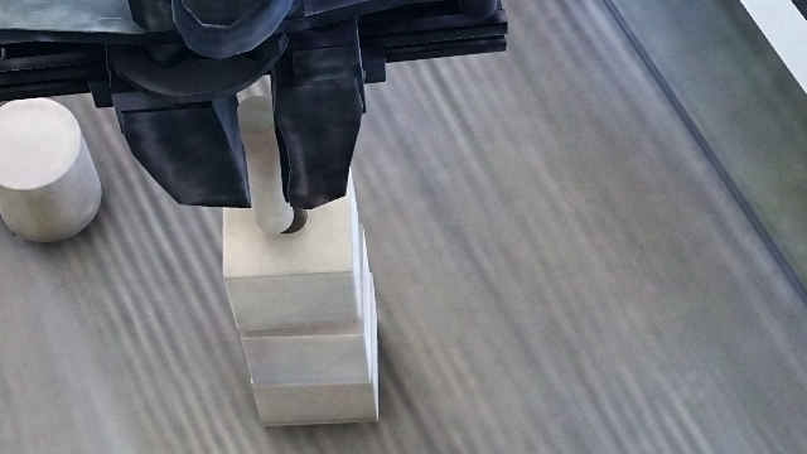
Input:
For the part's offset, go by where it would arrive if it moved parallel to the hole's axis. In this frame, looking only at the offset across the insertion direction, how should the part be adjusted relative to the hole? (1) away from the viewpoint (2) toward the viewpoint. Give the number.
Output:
1
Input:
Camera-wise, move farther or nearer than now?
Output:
Farther
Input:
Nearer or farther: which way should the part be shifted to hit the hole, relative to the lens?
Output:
Farther
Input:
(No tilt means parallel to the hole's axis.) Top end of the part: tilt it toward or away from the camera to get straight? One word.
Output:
away
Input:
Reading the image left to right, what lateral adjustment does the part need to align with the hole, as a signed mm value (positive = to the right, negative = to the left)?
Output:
+2.7 mm
